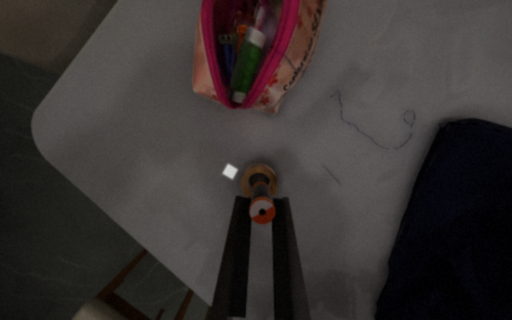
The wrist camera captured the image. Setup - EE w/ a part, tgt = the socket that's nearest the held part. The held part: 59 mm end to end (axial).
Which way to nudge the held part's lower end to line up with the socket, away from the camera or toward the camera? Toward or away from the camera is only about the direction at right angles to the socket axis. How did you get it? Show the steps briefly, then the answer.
Leading end at (260, 190), socket at (258, 184)
Gap along the axis ≈ 26.6 mm
Pushed straight in, it lands at (260, 182)
Its miss has a component of 2.1 px toward the camera
Scale that way ≈ 0.82 px/mm
Offset = 2.1 / 0.82 = 2.6 mm
=> Away
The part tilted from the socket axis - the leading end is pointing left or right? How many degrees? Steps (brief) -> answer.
Leading end at (260, 190)
50 mm back along its center line: (262, 207)
If it were straight, that would be at (260, 214)
The difference has a component of 1.5 px right
At about 1.39 px/mm, that's 1.5 / 1.39 = 1.1 mm
Its rear end leans asin(1.1 / 50) = 1° that way, so its leading end points left
=> Left, 1 deg
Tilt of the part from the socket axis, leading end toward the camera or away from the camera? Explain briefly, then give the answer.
If it were straight, the part would be seen about 20° from end-on
It's seen about 14° from end-on
Its rear end leans 20 - 14 = 6° toward the camera, so its leading end points away from the camera
=> Away
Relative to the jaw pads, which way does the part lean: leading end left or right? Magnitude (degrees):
Left, 2 deg
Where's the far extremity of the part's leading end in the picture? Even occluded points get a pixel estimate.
(260, 198)
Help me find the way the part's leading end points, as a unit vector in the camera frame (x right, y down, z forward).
[0.01, -0.07, 1.00]
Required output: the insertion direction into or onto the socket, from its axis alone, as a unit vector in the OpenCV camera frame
[0.04, -0.17, 0.99]
